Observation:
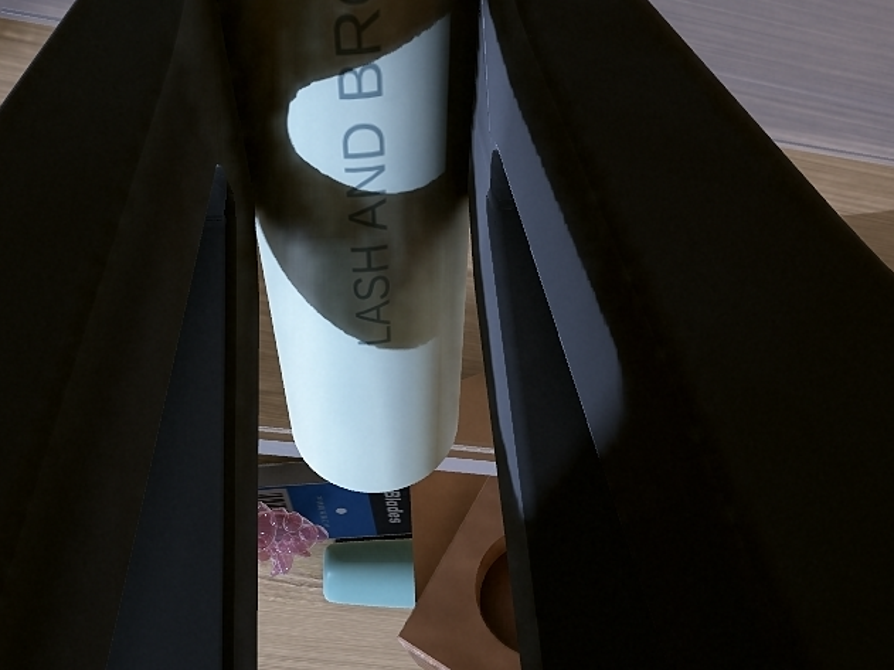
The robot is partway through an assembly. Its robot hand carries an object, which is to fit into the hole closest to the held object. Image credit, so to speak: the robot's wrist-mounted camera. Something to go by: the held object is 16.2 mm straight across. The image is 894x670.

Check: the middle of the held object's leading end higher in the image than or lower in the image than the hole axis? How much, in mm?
1.0 mm lower
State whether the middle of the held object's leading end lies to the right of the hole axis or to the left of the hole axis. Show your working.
Leading end at (374, 418), hole at (539, 589)
Gap along the axis ≈ 78.7 mm
Pushed straight in, it lands at (453, 599)
Its miss has a component of 86.4 px left
Scale that way ≈ 5.99 px/mm
Offset = 86.4 / 5.99 = 14.4 mm
=> Left
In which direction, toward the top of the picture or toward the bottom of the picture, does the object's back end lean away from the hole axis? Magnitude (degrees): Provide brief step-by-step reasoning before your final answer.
Leading end at (374, 418)
30 mm back along its center line: (361, 207)
If it were straight, that would be at (303, 254)
The difference has a component of 46.0 px toward the top of the picture
At about 11.45 px/mm, that's 46.0 / 11.45 = 4.0 mm
Its back end leans asin(4.0 / 30) = 8° that way, so its leading end points toward the bottom of the picture
=> 8° up
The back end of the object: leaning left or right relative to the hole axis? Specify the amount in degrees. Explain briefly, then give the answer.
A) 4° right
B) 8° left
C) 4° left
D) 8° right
Leading end at (374, 418)
30 mm back along its center line: (361, 207)
If it were straight, that would be at (303, 254)
The difference has a component of 56.3 px right
At about 13.67 px/mm, that's 56.3 / 13.67 = 4.1 mm
Its back end leans asin(4.1 / 30) = 8° that way, so its leading end points left
=> D
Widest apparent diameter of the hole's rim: 135 px
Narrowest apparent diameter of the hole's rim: 126 px
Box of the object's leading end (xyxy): [292, 350, 457, 495]
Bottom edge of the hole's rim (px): (545, 658)
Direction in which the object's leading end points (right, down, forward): [0.04, 0.65, 0.76]
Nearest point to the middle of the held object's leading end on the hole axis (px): (522, 398)
